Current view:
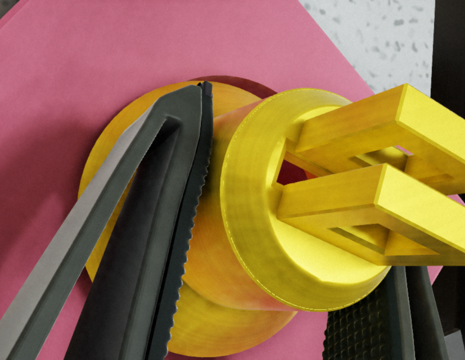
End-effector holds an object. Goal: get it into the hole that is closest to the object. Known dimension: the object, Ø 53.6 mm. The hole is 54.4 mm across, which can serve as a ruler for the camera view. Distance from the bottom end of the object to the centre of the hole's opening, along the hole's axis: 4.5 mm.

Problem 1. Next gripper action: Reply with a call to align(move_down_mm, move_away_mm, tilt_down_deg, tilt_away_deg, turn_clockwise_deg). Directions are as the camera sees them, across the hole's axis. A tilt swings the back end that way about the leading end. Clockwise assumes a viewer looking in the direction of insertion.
align(-1.8, 5.0, 8, 2, 0)
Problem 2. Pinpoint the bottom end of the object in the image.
(215, 215)
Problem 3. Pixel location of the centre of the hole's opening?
(227, 208)
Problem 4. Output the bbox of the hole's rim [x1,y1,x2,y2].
[97, 75, 333, 340]
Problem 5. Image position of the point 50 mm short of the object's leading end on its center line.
(387, 186)
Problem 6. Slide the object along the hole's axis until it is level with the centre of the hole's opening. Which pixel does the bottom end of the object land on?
(205, 213)
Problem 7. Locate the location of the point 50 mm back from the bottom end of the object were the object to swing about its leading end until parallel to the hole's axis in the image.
(392, 243)
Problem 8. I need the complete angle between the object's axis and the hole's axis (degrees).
8°
